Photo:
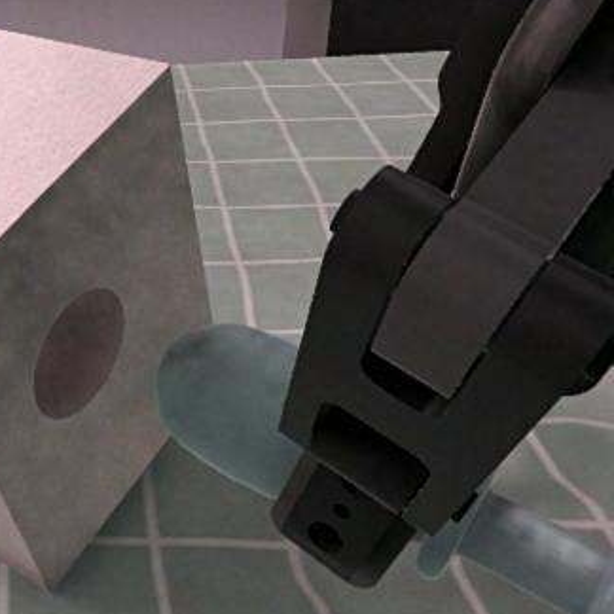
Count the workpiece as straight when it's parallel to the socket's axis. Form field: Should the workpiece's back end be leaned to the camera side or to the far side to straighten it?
The back end should be leaned 5° to the camera side.
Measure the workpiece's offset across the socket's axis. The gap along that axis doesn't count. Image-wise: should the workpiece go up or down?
Down
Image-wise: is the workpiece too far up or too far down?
Too far up
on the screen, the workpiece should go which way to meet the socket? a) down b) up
a
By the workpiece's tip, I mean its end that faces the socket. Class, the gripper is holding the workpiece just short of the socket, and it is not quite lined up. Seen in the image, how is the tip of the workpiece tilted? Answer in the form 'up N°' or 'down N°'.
up 5°
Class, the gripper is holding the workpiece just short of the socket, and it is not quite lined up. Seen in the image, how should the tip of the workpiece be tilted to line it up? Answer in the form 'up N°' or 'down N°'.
down 5°
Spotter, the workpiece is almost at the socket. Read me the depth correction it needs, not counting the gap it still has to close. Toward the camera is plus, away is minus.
+10.7 mm
